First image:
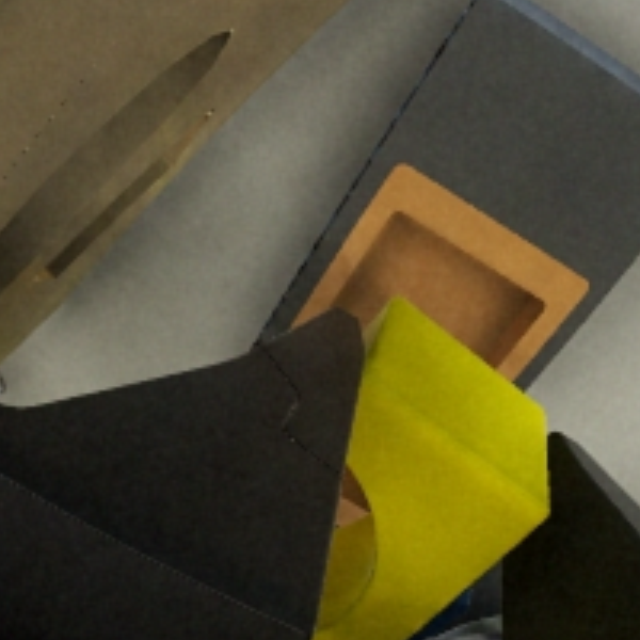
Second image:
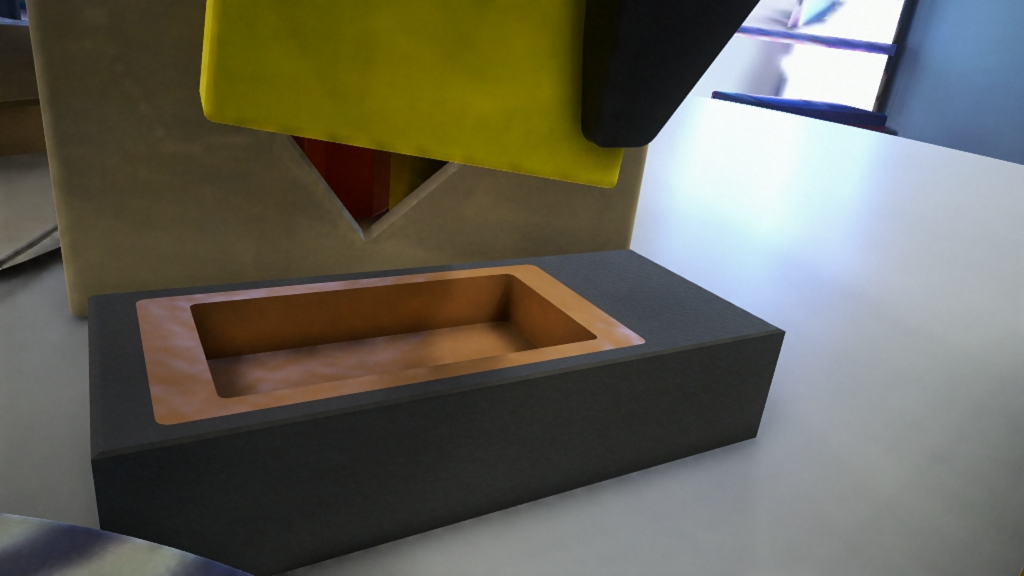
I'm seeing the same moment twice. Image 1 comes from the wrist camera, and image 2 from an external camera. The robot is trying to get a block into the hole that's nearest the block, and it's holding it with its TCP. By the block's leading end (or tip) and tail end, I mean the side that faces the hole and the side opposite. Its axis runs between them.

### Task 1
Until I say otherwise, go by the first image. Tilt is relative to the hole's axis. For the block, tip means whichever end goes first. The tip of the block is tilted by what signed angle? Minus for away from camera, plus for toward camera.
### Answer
-9°
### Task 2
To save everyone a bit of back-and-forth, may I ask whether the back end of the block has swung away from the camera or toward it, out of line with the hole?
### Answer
Toward
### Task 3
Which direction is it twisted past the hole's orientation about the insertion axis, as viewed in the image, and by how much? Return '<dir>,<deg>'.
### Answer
clockwise,6
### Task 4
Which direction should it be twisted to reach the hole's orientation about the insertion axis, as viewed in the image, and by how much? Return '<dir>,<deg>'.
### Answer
counterclockwise,6
